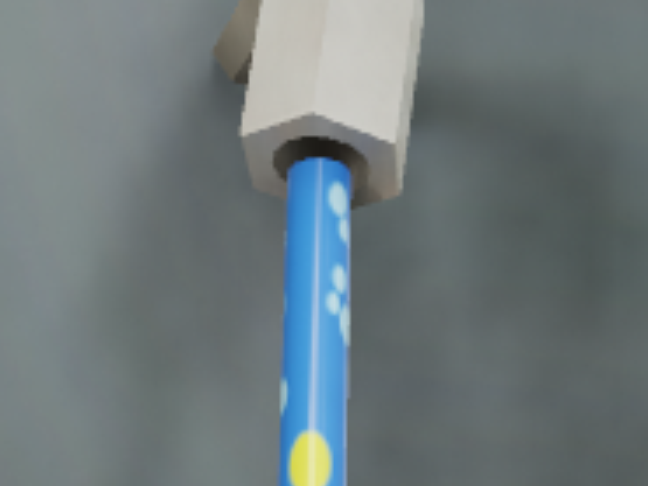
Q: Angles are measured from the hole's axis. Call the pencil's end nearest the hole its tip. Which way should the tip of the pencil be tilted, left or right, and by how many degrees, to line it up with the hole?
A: Right, 6.1 degrees
